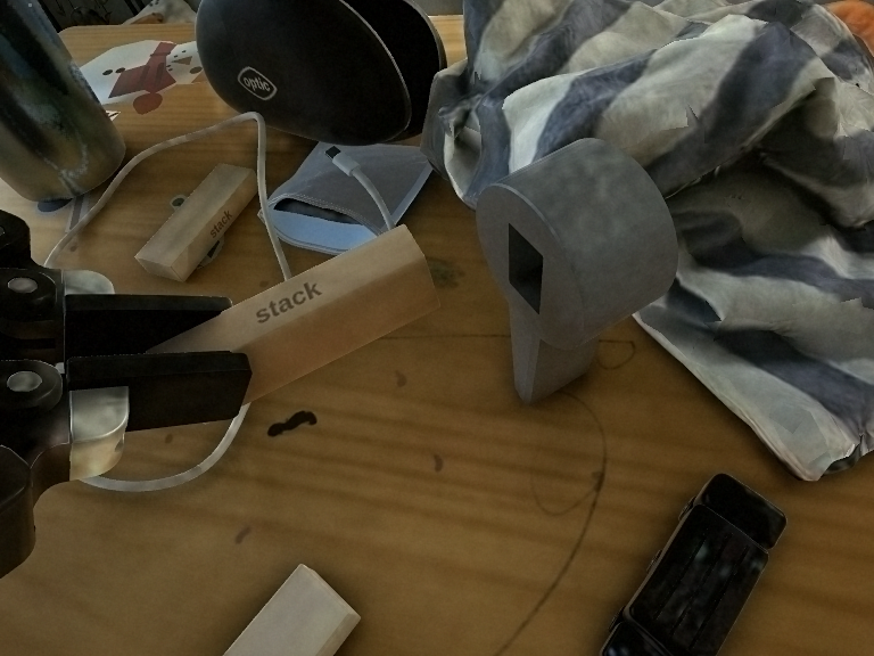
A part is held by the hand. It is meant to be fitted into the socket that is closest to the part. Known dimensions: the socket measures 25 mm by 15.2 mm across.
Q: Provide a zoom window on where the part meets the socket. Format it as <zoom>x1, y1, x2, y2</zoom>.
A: <zoom>160, 70, 630, 540</zoom>
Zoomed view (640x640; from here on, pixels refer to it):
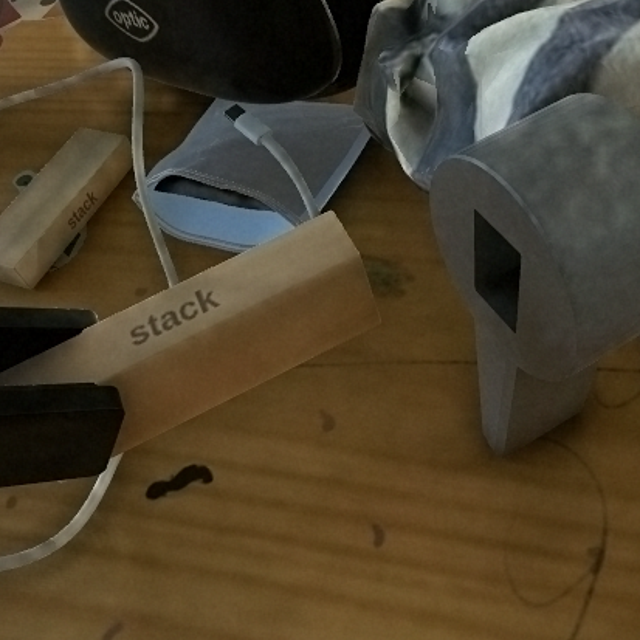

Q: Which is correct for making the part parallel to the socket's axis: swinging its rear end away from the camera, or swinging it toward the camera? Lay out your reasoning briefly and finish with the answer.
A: If it were straight, the part would be seen about 77° from end-on
It's seen about 84° from end-on
Its rear end leans 84 - 77 = 7° away from the camera, so its leading end points toward the camera
So: Toward

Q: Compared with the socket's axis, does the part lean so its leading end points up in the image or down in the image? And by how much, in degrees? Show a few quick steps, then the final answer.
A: Leading end at (358, 268)
50 mm back along its center line: (138, 376)
If it were straight, that would be at (136, 384)
The difference has a component of 7.1 px up in the image
At about 5.08 px/mm, that's 7.1 / 5.08 = 1.4 mm
Its rear end leans asin(1.4 / 50) = 2° that way, so its leading end points down in the image
So: Down, 2 degrees

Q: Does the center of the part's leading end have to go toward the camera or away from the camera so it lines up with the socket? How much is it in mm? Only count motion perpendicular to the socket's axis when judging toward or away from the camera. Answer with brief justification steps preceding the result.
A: Leading end at (358, 268), socket at (495, 273)
Gap along the axis ≈ 22.5 mm
Pushed straight in, it lands at (449, 221)
Its miss has a component of 17.2 px away from the camera
Scale that way ≈ 1.85 px/mm
Offset = 17.2 / 1.85 = 9.3 mm
So: Toward, 9.3 mm

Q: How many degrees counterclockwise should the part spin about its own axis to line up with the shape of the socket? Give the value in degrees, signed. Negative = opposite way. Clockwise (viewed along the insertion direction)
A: 2

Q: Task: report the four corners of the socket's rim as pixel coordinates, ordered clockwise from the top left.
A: (473, 207), (521, 254), (515, 334), (474, 289)

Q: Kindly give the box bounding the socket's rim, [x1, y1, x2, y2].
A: [473, 207, 521, 334]

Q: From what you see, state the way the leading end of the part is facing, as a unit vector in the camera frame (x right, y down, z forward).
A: [0.89, -0.45, 0.08]

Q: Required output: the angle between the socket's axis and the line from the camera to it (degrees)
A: 67 degrees

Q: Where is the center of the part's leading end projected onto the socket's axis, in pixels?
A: (401, 325)
